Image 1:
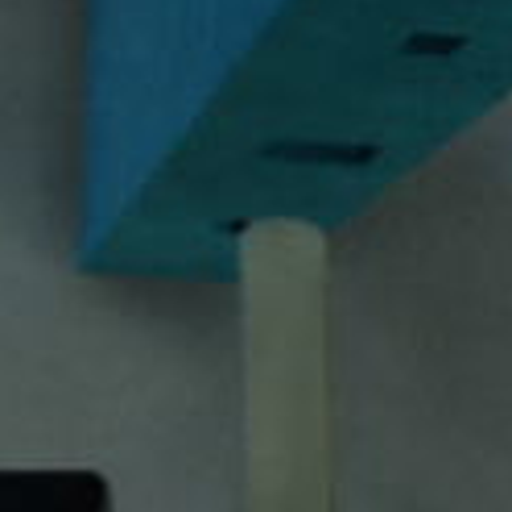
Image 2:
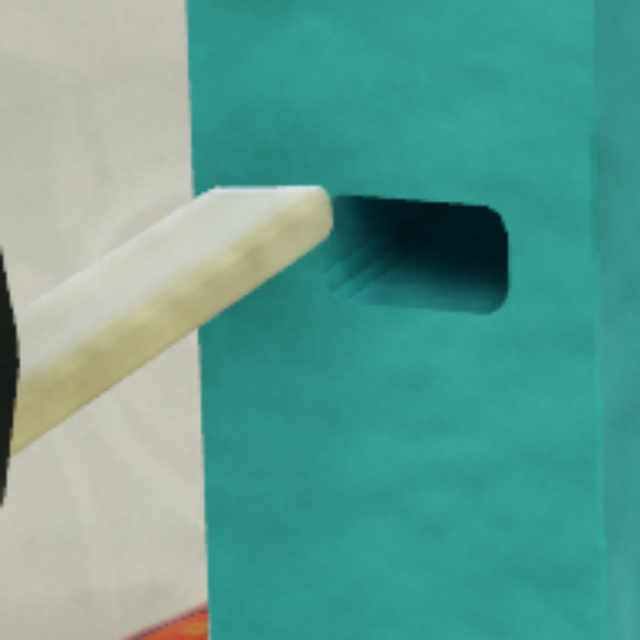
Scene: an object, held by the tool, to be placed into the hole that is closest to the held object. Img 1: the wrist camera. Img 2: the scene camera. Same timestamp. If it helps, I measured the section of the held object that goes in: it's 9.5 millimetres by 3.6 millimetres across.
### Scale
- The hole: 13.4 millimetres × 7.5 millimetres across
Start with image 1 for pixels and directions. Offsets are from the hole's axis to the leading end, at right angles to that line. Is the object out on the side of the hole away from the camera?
No
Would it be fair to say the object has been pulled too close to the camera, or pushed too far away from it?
pulled
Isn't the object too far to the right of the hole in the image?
No
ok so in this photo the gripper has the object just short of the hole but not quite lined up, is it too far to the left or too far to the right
too far to the left
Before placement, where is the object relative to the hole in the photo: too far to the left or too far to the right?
It's too far to the left.
